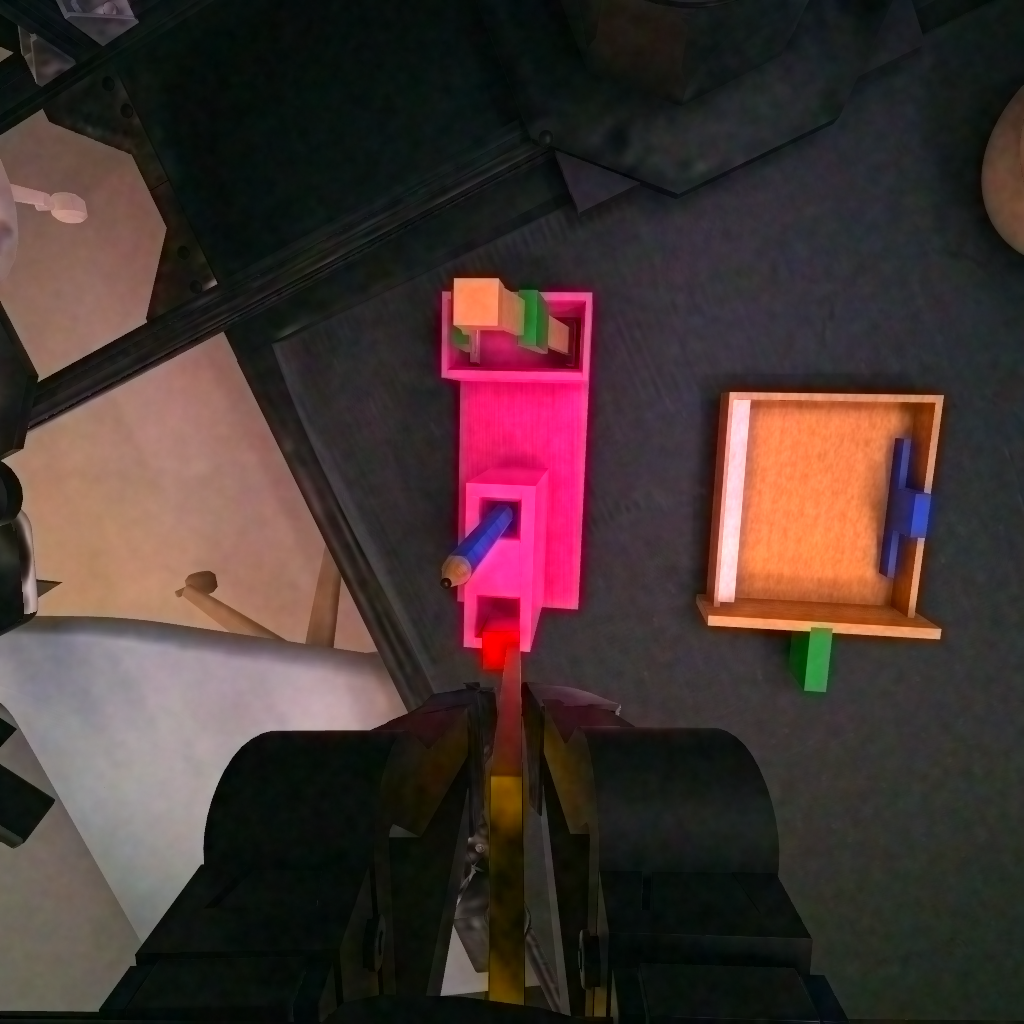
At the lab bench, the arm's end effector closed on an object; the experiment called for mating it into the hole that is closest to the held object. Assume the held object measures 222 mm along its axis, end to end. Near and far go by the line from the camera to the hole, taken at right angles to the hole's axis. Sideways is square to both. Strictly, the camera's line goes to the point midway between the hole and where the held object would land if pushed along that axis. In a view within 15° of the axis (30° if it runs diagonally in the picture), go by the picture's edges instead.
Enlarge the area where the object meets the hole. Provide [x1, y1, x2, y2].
[450, 550, 590, 690]
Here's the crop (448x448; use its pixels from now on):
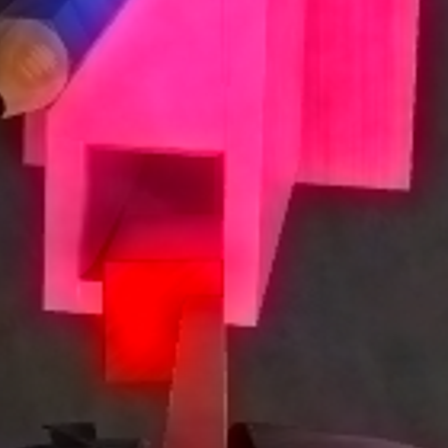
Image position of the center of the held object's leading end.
(174, 264)
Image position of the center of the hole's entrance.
(151, 215)
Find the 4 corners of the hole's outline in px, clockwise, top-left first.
(83, 143), (223, 152), (219, 287), (80, 277)
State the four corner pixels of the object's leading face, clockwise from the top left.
(125, 215), (222, 214), (223, 313), (125, 314)
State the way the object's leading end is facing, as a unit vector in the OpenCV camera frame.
[0.01, 0.08, 1.00]
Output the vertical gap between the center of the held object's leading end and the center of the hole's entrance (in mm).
6
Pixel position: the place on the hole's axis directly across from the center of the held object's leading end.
(145, 227)
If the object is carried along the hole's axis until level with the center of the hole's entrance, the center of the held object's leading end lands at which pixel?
(179, 251)
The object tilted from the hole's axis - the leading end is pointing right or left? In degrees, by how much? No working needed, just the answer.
1° left
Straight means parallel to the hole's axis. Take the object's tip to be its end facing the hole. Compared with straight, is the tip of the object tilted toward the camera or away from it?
The tip is tilted 16° away from the camera.
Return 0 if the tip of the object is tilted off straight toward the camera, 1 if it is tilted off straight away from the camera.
1
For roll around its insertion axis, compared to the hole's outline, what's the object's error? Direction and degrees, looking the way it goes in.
Counterclockwise 3°
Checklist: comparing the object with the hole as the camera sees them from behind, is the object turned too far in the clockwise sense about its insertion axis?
No
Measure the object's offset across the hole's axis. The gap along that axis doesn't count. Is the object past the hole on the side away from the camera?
Yes
